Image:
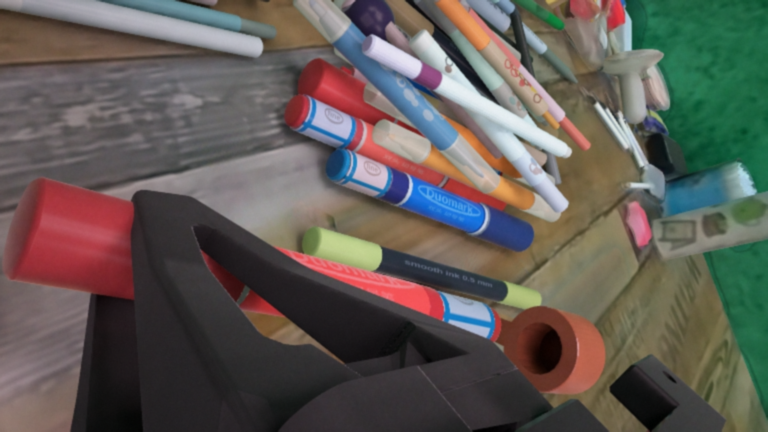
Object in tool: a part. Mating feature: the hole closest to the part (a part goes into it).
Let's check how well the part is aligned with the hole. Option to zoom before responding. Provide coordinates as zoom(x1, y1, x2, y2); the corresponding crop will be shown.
zoom(390, 220, 600, 430)
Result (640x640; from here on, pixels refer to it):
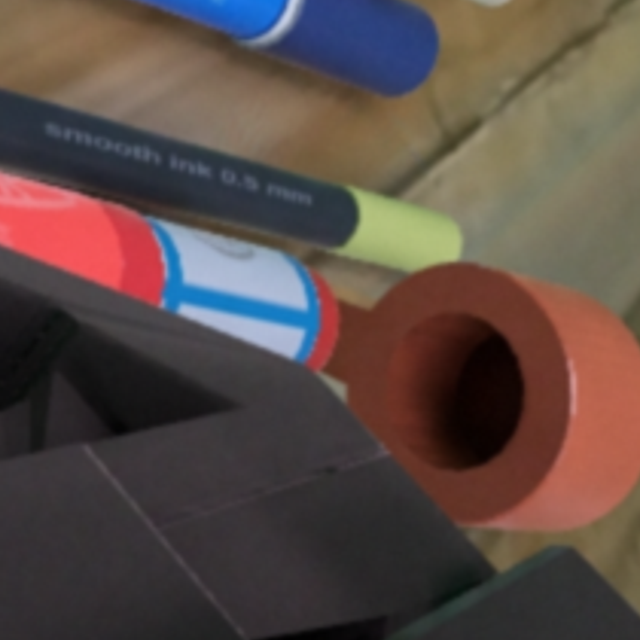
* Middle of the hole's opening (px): (452, 390)
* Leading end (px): (293, 324)
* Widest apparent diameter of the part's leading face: 121 px
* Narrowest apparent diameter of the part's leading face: 98 px
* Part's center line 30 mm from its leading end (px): (123, 287)
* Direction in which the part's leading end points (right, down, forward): [0.71, 0.25, 0.65]
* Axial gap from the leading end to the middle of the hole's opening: 36.0 mm
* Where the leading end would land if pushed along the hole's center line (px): (457, 356)

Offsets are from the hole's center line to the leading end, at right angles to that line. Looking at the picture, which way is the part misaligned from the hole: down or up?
Up

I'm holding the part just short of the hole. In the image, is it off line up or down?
up
